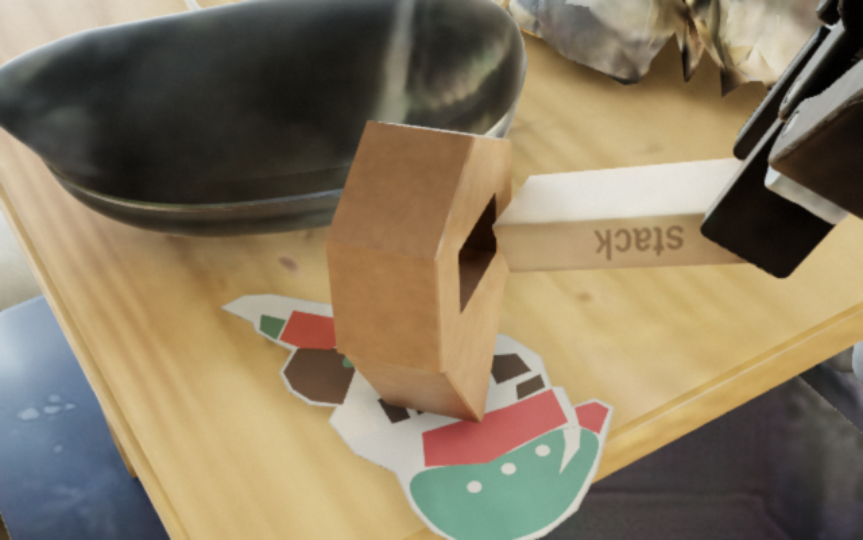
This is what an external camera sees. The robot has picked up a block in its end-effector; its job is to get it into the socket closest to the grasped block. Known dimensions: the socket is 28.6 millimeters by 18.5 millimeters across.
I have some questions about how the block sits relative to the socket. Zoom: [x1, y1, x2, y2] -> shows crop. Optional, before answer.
[330, 0, 760, 430]
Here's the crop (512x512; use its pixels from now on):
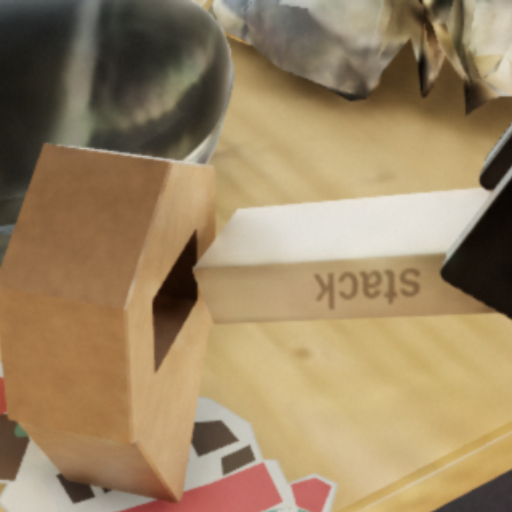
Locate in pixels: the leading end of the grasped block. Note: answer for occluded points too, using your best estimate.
[225, 265]
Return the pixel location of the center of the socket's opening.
[176, 300]
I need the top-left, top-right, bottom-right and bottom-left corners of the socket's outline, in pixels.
[196, 227], [197, 299], [154, 375], [152, 300]
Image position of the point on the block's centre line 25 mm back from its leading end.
[330, 259]
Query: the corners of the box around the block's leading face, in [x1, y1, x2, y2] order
[190, 208, 257, 325]
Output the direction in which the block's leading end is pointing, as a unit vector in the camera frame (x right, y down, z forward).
[-0.82, 0.03, 0.57]
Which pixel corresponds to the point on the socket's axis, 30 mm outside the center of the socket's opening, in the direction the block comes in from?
[317, 324]
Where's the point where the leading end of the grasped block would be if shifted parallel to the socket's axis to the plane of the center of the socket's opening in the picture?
[198, 261]
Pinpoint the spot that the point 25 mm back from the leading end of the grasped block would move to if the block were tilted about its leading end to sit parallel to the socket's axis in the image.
[340, 284]
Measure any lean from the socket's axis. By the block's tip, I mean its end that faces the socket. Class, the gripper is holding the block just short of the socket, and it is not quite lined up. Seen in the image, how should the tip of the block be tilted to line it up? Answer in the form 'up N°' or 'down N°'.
up 11°
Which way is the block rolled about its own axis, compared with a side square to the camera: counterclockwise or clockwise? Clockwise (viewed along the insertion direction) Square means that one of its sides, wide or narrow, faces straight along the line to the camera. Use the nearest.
Counterclockwise
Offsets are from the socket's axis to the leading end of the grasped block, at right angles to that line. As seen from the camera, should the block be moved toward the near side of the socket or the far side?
near
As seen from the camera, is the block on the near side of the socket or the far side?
far
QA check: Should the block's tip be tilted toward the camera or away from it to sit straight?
The tip should be tilted 17° toward the camera.
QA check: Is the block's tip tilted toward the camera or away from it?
The tip is tilted 17° away from the camera.
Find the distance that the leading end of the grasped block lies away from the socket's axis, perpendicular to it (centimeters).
1.50
